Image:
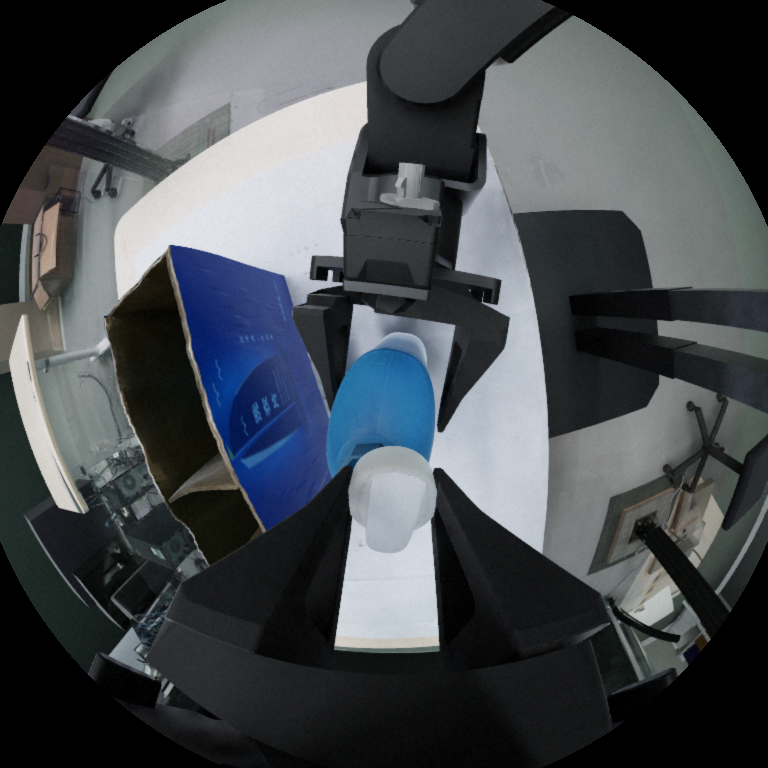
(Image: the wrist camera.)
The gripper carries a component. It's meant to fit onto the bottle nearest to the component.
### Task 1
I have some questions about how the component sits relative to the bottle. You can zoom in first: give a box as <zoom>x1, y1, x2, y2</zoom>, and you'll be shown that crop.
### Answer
<zoom>290, 370, 460, 540</zoom>
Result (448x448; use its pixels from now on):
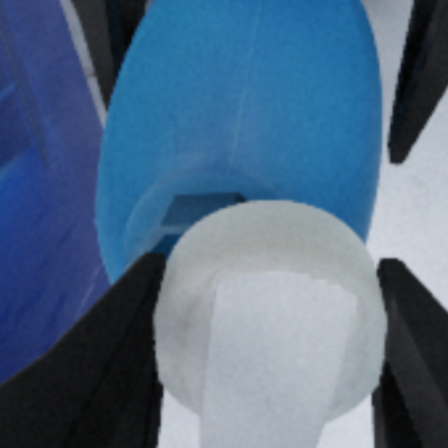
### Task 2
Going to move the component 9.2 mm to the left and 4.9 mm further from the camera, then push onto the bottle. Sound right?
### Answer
No. Tilt the component's tail end 5.2 deg to the left and 3.0 deg nearer to the camera, pivoting on its leading end. Then make that move, and push it straight on.
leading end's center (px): (270, 291)
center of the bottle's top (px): (206, 295)
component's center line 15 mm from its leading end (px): (269, 358)
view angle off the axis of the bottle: 34.4 deg
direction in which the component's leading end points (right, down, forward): [0.03, -0.30, 0.95]
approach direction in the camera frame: [0.11, -0.23, 0.97]
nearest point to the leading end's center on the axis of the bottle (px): (203, 303)
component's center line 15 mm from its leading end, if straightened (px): (260, 351)
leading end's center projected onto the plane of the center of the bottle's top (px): (271, 282)
